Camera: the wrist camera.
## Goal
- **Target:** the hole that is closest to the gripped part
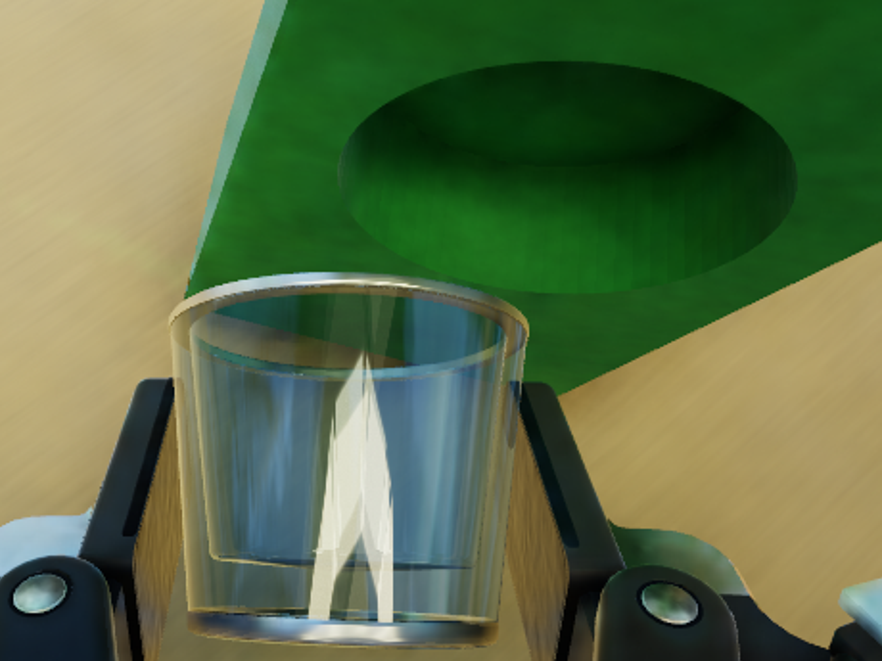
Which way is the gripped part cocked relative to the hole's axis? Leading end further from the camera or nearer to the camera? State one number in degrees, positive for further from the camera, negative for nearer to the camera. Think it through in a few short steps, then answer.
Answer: If it were straight, the gripped part would be seen about 69° from end-on
It's seen about 74° from end-on
Its back end leans 74 - 69 = 5° further from the camera, so its leading end points nearer to the camera
So: -5
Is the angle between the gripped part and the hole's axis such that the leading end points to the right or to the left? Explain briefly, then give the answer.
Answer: Leading end at (346, 330)
30 mm back along its center line: (342, 552)
If it were straight, that would be at (311, 547)
The difference has a component of 29.9 px to the right
At about 7.78 px/mm, that's 29.9 / 7.78 = 3.8 mm
Its back end leans asin(3.8 / 30) = 7° that way, so its leading end points to the left
So: left
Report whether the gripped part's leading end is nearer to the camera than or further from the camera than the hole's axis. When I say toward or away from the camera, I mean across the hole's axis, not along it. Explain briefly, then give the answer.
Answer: Leading end at (346, 330), hole at (550, 201)
Gap along the axis ≈ 14.1 mm
Pushed straight in, it lands at (361, 241)
Its miss has a component of 59.1 px further from the camera
Scale that way ≈ 3.59 px/mm
Offset = 59.1 / 3.59 = 16.5 mm
So: further
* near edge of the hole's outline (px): (596, 62)
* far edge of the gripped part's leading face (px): (353, 371)
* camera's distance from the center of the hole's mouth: 11.5 cm
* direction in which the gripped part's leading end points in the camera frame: [0.03, -0.95, 0.30]
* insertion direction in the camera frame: [0.17, -0.91, 0.38]
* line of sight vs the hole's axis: 59 degrees
